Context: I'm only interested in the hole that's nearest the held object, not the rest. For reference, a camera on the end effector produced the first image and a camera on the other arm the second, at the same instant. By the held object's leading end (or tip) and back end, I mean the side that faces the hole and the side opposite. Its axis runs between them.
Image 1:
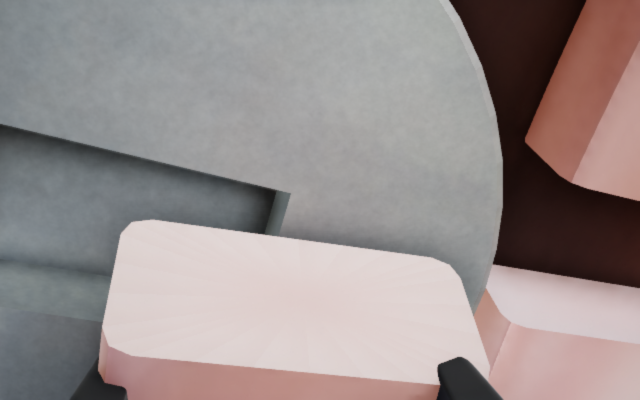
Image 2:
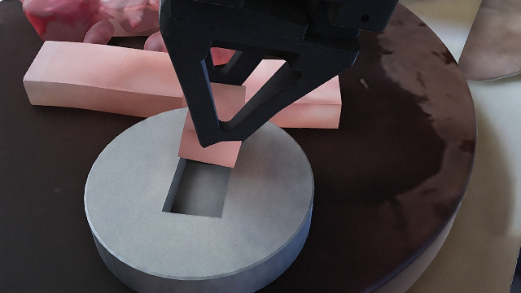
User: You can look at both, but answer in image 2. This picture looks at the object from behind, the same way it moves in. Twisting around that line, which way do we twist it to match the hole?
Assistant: Clockwise.
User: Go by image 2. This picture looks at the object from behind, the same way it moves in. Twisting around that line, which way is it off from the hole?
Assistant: Counterclockwise.
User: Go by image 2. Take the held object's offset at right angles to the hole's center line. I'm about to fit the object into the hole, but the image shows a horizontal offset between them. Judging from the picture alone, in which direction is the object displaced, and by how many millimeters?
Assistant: Right, 6 mm.
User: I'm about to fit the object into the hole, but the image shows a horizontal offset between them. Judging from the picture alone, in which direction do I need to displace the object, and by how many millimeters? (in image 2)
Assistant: Left, 6 mm.
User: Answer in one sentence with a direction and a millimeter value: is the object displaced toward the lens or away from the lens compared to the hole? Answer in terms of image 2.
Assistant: It is displaced 20 mm away from the lens.
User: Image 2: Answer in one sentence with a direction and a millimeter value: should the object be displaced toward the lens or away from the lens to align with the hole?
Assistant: It should be displaced 20 mm toward the lens.
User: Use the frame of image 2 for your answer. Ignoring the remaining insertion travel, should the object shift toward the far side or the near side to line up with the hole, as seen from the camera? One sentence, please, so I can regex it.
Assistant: It should shift toward the near side.
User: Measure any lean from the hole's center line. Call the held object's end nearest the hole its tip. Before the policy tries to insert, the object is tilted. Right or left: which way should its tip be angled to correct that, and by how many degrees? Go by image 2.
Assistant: Right, 13 degrees
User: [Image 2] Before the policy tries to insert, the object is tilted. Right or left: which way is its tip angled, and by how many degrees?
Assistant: Left, 13 degrees
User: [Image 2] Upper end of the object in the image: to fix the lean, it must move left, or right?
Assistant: left
